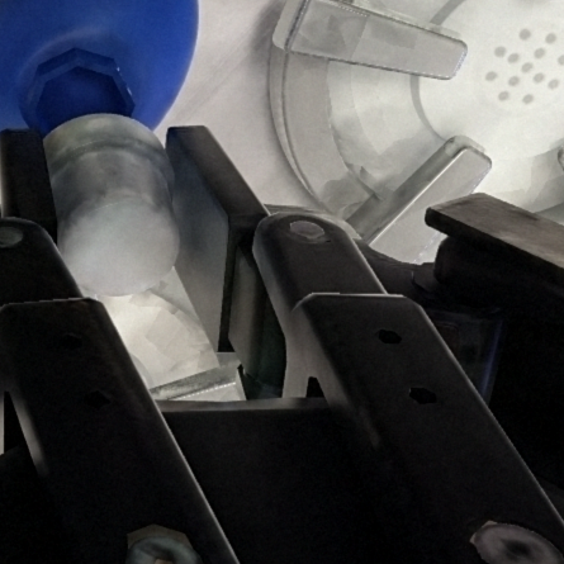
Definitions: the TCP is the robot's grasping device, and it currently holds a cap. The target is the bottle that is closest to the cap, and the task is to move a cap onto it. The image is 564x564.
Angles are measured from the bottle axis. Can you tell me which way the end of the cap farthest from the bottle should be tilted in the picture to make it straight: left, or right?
Left
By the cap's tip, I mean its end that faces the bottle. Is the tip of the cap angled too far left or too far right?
Too far left
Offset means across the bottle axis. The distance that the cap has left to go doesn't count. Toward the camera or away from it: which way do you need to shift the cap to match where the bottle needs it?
Toward
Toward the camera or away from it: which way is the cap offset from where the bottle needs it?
Away
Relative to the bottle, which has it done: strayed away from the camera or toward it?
away
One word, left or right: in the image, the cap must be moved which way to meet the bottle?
left
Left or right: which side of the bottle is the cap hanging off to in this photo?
right
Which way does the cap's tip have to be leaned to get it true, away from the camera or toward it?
Away
